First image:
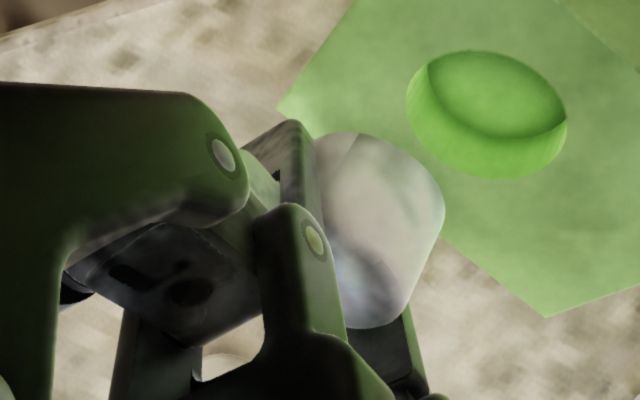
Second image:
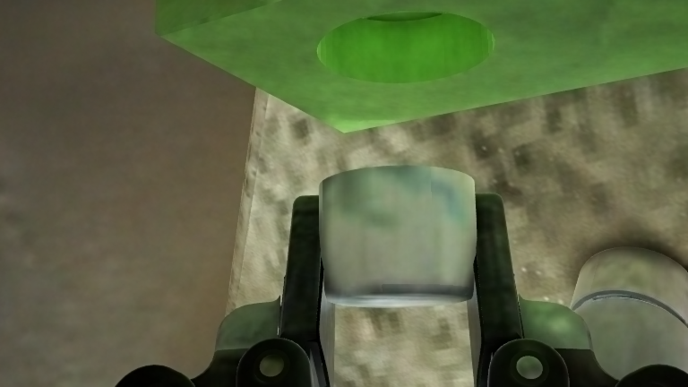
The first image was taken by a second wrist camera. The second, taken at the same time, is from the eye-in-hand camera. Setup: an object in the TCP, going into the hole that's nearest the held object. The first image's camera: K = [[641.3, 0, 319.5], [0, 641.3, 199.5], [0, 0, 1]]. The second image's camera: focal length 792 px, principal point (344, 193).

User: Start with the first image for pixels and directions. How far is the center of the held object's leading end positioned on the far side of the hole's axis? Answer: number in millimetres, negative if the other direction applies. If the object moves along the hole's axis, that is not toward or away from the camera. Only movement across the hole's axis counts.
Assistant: 10
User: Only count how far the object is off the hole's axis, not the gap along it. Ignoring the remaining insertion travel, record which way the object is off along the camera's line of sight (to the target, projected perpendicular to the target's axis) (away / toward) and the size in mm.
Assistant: Away, 10 mm
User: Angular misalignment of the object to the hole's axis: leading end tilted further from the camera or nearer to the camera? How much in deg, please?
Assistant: Further, 0.5°
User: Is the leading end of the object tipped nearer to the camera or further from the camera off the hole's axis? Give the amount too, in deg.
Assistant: Further, 0.5°
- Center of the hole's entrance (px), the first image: (482, 119)
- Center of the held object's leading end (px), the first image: (369, 193)
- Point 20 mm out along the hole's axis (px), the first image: (450, 187)
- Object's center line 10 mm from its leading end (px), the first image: (349, 229)
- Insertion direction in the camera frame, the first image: [0.43, -0.69, 0.58]
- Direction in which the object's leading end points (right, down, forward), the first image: [0.43, -0.69, 0.59]
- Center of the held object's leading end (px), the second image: (396, 186)
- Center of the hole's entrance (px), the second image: (405, 50)
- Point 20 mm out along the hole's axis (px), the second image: (409, 155)
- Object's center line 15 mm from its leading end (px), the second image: (398, 261)
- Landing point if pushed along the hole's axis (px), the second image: (392, 83)
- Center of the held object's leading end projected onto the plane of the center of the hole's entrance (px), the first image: (408, 124)
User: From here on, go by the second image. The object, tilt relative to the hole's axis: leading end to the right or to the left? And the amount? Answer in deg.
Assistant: Right, 0.4°
